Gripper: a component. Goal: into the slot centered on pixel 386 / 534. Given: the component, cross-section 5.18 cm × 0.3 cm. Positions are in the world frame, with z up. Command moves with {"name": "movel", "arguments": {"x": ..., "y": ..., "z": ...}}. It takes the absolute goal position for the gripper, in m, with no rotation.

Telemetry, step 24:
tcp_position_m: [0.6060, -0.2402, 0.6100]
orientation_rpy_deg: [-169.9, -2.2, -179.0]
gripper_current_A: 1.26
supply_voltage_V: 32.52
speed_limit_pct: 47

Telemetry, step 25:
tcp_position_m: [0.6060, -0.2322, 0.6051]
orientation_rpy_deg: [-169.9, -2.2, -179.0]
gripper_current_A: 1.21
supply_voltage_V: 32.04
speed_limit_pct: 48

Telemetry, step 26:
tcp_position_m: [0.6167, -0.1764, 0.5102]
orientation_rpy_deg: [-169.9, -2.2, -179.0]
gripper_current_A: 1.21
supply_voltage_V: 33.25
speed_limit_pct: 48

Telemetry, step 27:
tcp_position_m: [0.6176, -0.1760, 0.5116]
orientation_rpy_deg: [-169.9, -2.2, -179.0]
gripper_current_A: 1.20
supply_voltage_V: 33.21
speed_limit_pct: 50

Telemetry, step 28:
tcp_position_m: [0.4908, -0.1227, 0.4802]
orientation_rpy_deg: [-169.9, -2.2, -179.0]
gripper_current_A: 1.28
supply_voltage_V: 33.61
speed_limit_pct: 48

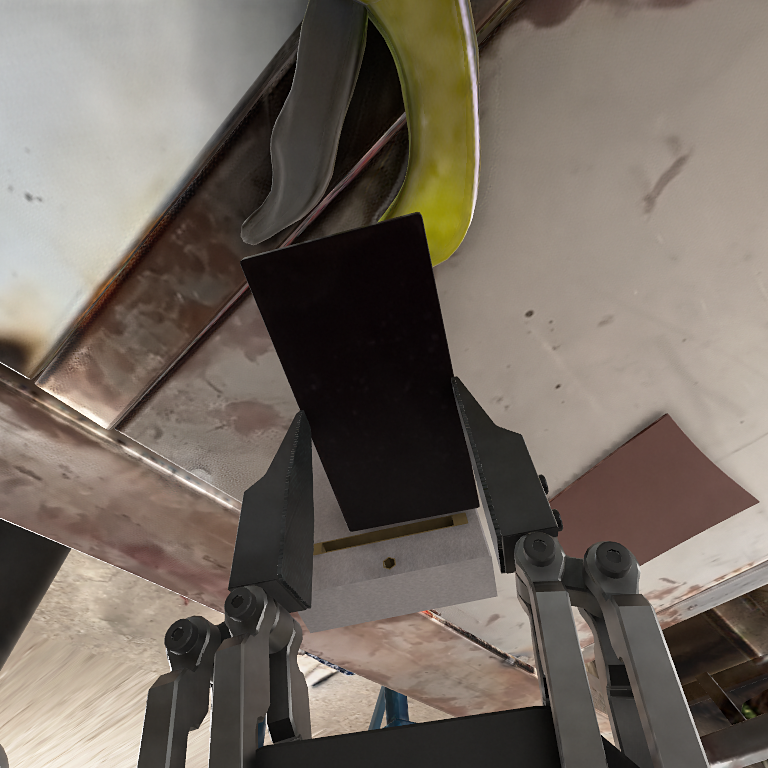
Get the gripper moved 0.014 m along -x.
{"name": "movel", "arguments": {"x": 0.4768, "y": -0.1227, "z": 0.4802}}

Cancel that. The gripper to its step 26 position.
{"name": "movel", "arguments": {"x": 0.6167, "y": -0.1764, "z": 0.5102}}

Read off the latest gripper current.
1.28 A
